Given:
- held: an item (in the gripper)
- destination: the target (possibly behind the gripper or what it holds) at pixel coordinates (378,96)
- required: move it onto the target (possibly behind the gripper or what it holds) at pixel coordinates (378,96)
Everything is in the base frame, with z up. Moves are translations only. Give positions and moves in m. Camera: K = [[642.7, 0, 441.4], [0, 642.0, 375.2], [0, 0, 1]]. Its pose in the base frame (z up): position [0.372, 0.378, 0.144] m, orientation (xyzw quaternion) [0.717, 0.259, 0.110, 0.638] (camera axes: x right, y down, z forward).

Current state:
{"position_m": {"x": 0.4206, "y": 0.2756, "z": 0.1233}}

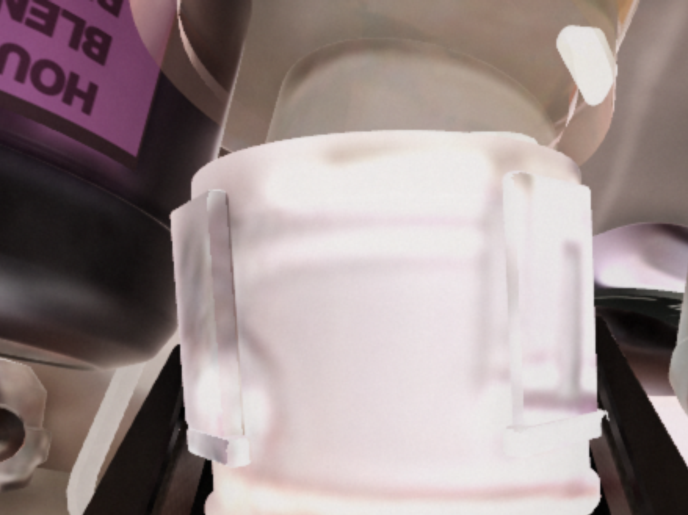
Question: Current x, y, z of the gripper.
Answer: {"x": 0.4206, "y": 0.2756, "z": 0.1233}
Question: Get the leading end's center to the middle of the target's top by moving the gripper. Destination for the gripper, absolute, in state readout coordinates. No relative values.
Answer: {"x": 0.4128, "y": 0.2827, "z": 0.1132}
